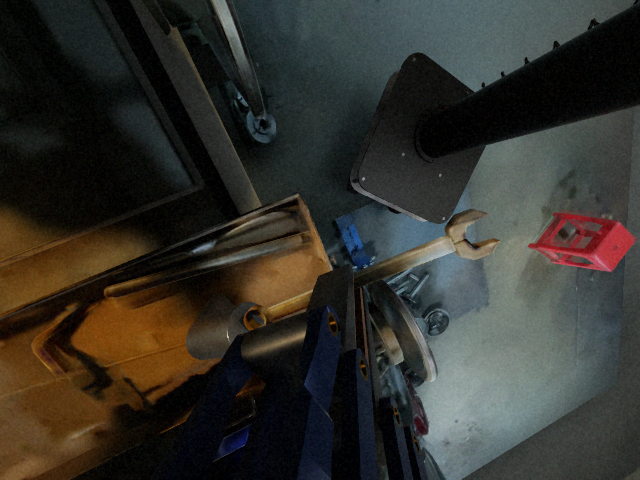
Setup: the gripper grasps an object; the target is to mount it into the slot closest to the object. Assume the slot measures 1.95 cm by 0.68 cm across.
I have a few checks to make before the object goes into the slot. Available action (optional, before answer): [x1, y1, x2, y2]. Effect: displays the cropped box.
[190, 270, 320, 400]
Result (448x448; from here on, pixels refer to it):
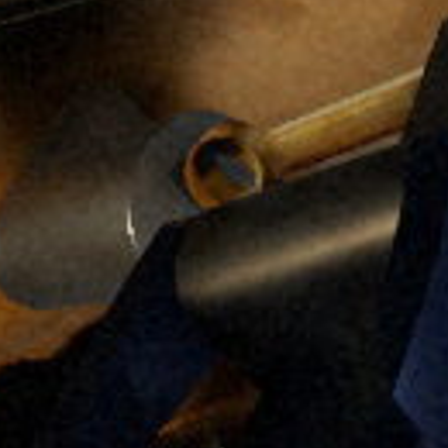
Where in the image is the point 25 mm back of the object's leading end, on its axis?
(297, 146)
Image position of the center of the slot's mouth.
(205, 194)
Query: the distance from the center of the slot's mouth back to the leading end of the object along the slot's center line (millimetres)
7
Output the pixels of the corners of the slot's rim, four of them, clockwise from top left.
(187, 150), (240, 211), (223, 238), (168, 175)
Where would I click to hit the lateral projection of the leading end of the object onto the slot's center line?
(225, 189)
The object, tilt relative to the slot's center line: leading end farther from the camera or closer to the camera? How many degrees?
9° closer
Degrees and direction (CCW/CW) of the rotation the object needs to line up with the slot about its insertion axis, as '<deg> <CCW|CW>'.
9 CCW
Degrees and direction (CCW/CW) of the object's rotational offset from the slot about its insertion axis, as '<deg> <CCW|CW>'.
9 CW
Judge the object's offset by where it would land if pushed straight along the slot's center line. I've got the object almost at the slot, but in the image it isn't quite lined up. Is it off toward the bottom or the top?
top
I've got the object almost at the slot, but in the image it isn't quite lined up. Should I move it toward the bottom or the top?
bottom
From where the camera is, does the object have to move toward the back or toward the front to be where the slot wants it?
back
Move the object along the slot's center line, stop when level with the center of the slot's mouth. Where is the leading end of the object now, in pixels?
(179, 189)
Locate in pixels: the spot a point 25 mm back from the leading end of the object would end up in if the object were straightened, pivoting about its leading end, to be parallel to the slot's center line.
(286, 164)
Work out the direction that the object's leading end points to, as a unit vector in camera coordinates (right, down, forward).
[-0.86, 0.43, 0.28]
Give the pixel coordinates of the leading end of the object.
(200, 185)
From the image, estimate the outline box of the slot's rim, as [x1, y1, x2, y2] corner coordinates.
[168, 150, 240, 238]
